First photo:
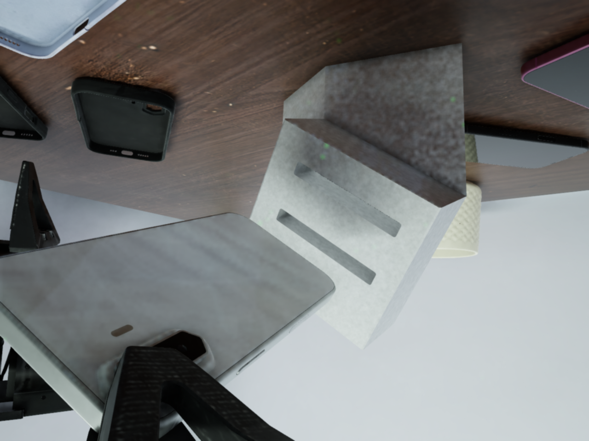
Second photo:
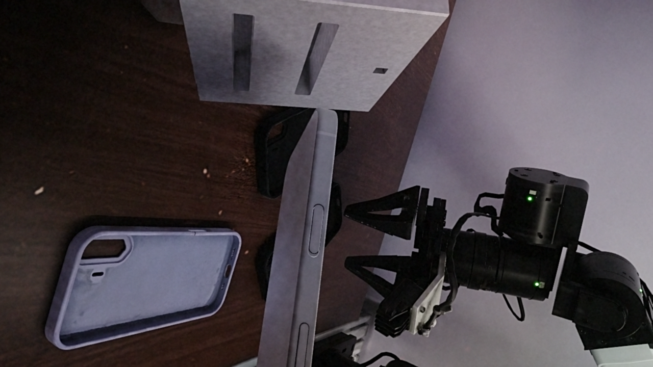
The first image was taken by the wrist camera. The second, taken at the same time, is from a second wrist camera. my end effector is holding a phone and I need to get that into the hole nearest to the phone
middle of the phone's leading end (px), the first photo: (284, 251)
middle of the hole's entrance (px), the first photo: (323, 244)
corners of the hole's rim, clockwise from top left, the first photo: (280, 207), (376, 273), (370, 285), (275, 219)
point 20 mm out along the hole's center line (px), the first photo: (304, 252)
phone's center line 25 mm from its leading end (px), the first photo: (263, 260)
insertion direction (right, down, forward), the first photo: [0.58, -0.17, 0.80]
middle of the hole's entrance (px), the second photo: (313, 65)
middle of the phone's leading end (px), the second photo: (309, 135)
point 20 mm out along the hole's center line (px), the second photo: (313, 106)
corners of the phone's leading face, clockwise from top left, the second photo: (317, 103), (335, 107), (303, 160), (289, 157)
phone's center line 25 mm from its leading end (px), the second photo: (302, 186)
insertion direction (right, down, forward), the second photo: [-0.01, -0.98, 0.19]
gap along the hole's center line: 32 mm
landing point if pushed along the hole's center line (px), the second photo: (309, 69)
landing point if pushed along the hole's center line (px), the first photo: (317, 239)
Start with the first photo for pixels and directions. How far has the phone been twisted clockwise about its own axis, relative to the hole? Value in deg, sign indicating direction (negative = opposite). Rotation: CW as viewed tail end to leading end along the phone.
4
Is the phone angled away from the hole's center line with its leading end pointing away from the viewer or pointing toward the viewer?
away
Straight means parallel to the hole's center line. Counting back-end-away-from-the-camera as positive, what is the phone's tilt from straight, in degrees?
-12 degrees
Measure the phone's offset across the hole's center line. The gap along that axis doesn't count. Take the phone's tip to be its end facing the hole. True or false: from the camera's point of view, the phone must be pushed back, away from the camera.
False
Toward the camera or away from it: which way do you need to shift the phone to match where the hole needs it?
Toward
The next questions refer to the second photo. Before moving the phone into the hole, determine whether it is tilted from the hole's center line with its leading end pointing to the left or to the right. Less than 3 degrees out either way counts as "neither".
right
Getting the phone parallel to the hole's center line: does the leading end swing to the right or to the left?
left
